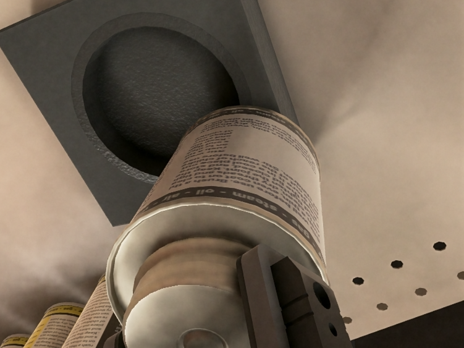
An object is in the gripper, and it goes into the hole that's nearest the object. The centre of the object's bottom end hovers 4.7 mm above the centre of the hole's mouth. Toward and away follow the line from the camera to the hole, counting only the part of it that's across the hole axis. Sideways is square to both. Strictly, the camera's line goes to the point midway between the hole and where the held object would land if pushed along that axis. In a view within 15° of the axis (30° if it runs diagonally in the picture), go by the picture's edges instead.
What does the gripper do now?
Tilt the object's tail end 7 degrees to the far side, pivoting on its leading end. Move the object 46.6 mm left and 8.3 mm to the near side. Then guide it straight in.
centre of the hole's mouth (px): (159, 109)
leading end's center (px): (245, 175)
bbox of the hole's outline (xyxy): [82, 26, 240, 177]
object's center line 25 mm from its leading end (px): (238, 203)
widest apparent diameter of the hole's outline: 168 px
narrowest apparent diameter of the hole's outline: 140 px
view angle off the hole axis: 32 degrees
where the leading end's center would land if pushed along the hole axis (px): (247, 169)
